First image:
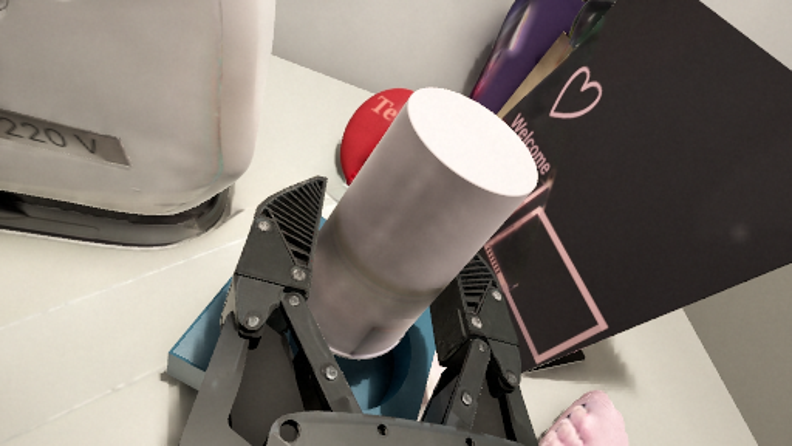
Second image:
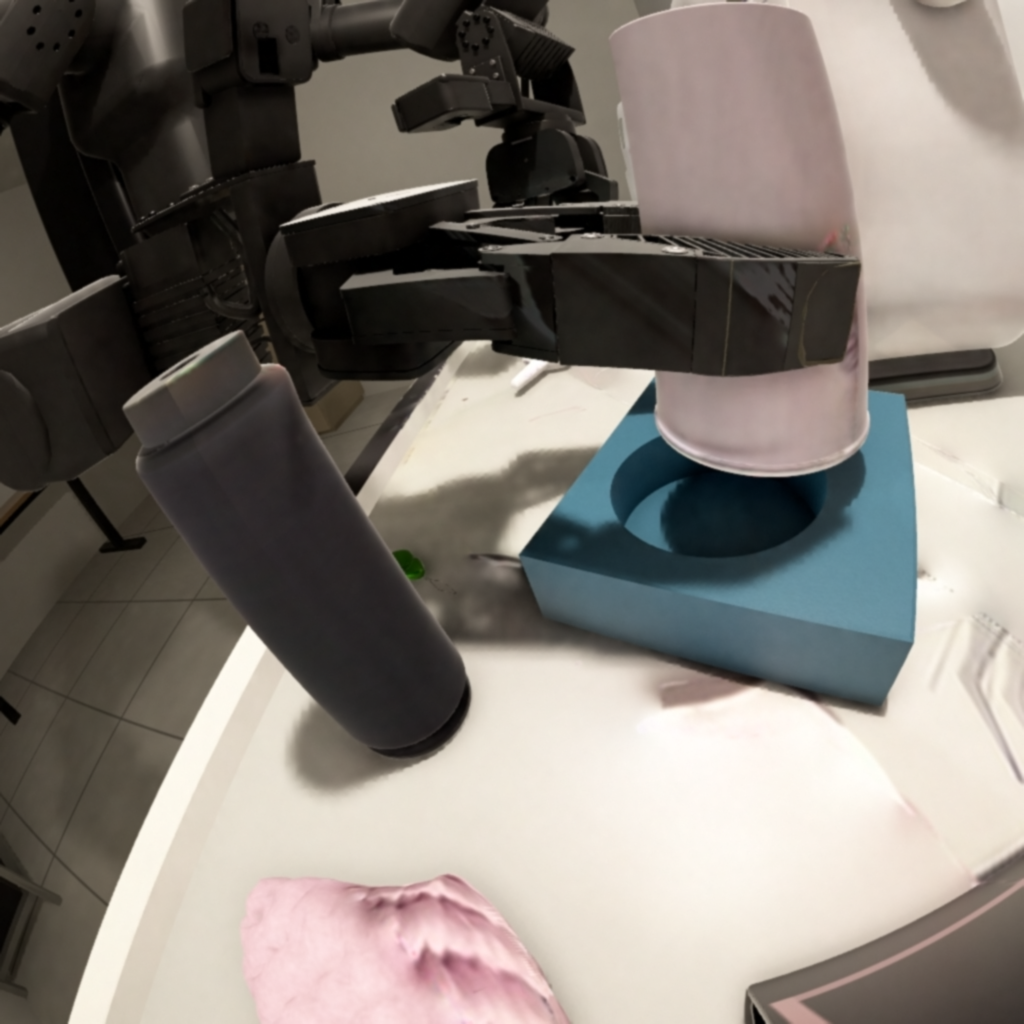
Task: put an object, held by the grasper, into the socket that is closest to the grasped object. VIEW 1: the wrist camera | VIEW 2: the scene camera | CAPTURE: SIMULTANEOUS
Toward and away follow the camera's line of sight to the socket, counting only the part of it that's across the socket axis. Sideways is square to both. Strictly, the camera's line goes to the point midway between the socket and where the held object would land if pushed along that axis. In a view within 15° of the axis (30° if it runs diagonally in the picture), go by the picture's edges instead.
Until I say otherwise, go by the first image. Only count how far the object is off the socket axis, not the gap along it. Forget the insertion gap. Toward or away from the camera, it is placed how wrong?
Too far away from the camera
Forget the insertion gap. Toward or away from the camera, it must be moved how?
Toward the camera
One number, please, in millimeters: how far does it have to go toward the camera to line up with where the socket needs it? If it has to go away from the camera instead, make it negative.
+9.1 mm
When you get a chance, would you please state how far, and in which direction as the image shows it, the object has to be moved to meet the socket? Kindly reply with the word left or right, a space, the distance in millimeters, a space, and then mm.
right 17.7 mm
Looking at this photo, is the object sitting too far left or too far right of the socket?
It's sitting too far left.
